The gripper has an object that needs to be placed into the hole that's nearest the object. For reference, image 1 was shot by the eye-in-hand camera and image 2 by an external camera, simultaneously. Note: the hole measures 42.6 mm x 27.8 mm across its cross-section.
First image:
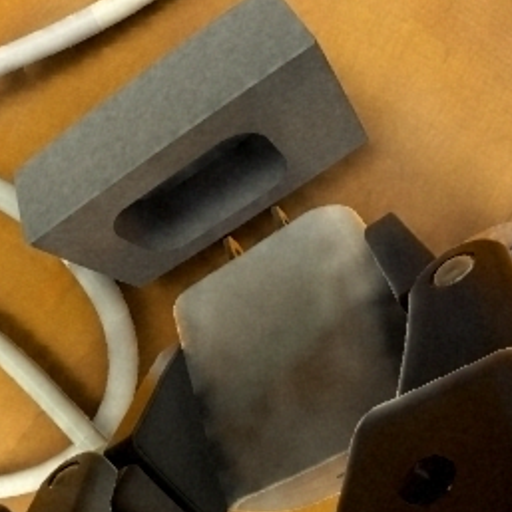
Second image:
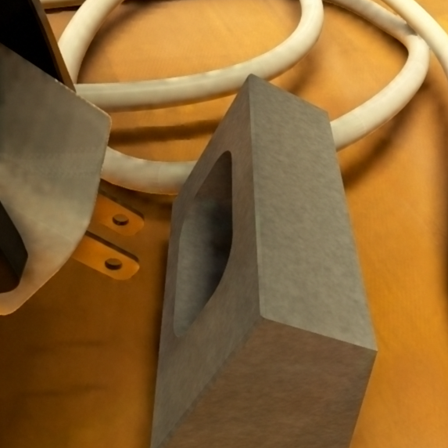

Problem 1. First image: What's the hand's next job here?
Swing the object's rear end 3° to the right and 14° away from the viewer, pivoting on its leading end. Shift the object 8 mm to the left and 1 mm away from the viewer. Then push it straight in.

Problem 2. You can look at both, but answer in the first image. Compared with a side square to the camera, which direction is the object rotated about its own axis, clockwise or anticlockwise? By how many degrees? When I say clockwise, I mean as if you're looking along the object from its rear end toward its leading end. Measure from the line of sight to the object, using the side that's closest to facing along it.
16° anticlockwise
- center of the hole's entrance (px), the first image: [202, 198]
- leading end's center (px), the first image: [254, 226]
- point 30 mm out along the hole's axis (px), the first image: [253, 308]
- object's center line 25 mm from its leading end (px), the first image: [292, 314]
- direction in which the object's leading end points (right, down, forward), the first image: [-0.30, -0.56, 0.77]
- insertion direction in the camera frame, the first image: [-0.41, -0.70, 0.58]
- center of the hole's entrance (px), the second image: [203, 238]
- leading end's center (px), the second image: [137, 249]
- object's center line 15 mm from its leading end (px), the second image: [66, 211]
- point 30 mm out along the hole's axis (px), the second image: [55, 187]
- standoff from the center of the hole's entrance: 13 mm
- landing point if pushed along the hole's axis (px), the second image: [198, 268]
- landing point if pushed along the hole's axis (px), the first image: [232, 183]

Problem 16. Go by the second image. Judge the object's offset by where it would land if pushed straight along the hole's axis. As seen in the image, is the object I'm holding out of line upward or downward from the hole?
downward
